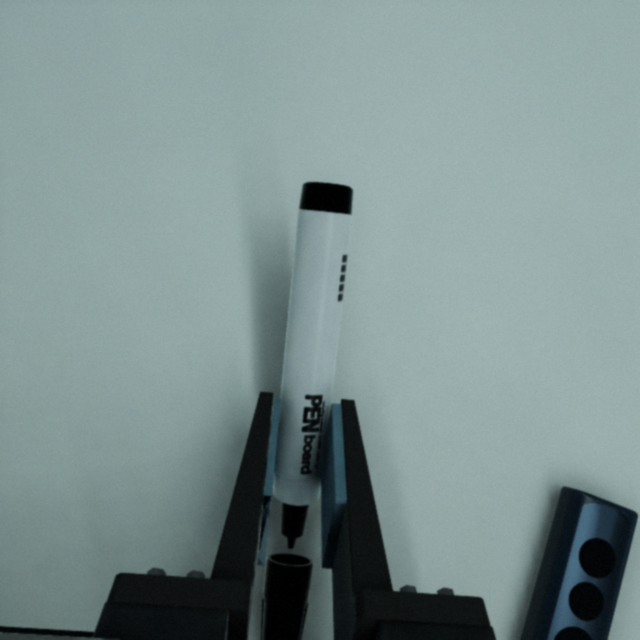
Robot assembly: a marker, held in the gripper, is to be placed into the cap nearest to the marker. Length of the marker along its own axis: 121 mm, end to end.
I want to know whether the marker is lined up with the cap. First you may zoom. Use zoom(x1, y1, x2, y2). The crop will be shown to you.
zoom(210, 460, 350, 600)
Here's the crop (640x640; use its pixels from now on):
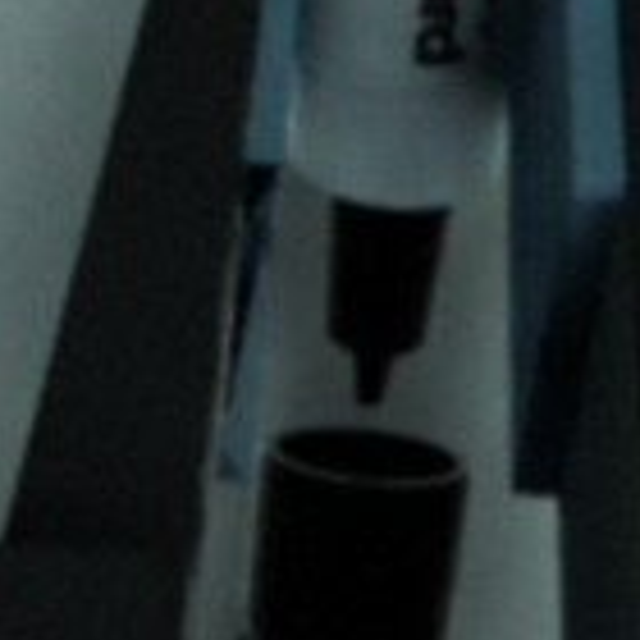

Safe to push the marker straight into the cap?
Not yet. Tilt the marker's tail end 20° farther from the camera, pivoting on its leading end. Then push it straight in.
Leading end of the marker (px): (368, 398)
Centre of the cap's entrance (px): (366, 454)
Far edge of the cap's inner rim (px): (369, 430)
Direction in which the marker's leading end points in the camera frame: [-0.10, 0.98, 0.18]
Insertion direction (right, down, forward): [-0.11, 0.98, -0.17]
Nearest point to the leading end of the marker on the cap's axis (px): (373, 399)
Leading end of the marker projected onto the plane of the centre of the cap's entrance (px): (362, 453)
